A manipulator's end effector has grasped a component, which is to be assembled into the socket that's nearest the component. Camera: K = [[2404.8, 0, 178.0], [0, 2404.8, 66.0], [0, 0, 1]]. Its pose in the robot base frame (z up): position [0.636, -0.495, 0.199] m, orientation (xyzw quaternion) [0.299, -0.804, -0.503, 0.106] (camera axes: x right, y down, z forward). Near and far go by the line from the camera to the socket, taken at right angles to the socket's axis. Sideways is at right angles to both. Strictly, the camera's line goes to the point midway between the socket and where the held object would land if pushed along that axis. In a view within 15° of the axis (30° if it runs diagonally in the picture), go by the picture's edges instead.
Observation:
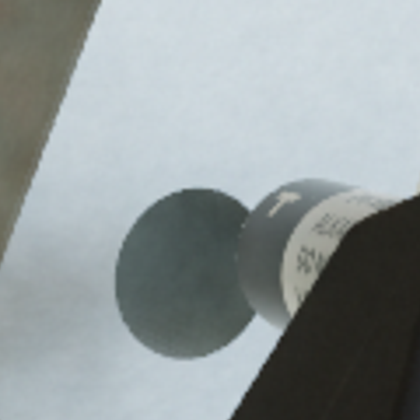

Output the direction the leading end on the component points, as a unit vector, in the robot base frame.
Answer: [-0.22, 0.87, -0.45]
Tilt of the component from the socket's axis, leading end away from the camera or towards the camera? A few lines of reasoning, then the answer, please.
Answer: Leading end at (301, 253)
10 mm back along its center line: (354, 271)
If it were straight, that would be at (384, 283)
The difference has a component of 29.5 px towards the camera
At about 13.43 px/mm, that's 29.5 / 13.43 = 2.2 mm
Its back end leans asin(2.2 / 10) = 13° that way, so its leading end points away from the camera
Answer: away
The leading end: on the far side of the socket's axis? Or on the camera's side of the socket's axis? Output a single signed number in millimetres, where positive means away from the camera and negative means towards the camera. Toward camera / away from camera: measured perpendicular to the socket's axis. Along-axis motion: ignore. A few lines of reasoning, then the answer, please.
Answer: Leading end at (301, 253), socket at (193, 273)
Gap along the axis ≈ 16.2 mm
Pushed straight in, it lands at (186, 213)
Its miss has a component of 27.8 px towards the camera
Scale that way ≈ 12.07 px/mm
Offset = 27.8 / 12.07 = 2.3 mm
Answer: -2.3
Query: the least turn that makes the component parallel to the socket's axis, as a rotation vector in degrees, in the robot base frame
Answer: [0, -6, -11]
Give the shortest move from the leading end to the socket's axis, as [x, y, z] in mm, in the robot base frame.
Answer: [-2.5, 1.7, 3.4]
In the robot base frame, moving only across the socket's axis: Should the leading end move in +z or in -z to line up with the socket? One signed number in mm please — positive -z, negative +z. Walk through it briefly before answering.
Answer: Move down in the image ≈ 3.9 mm, along [-0.04, 0.45, 0.89]
Move away from the camera ≈ 2.3 mm, along [-1.00, -0.02, -0.03]
z: 3.9 × 0.89 + 2.3 × -0.03 = 3.4 mm
Answer: -3.4
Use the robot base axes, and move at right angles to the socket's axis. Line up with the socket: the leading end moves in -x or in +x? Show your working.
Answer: Move down in the image ≈ 3.9 mm, along [-0.04, 0.45, 0.89]
Move away from the camera ≈ 2.3 mm, along [-1.00, -0.02, -0.03]
x: 3.9 × -0.04 + 2.3 × -1.0 = -2.5 mm
Answer: -x
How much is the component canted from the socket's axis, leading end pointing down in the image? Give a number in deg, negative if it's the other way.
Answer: 0
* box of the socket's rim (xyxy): [114, 187, 268, 359]
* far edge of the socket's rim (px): (262, 299)
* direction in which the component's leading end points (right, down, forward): [-0.28, -0.03, 0.96]
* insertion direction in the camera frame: [-0.46, -0.11, 0.88]
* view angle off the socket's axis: 30 degrees
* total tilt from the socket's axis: 13 degrees
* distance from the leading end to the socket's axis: 4.5 mm
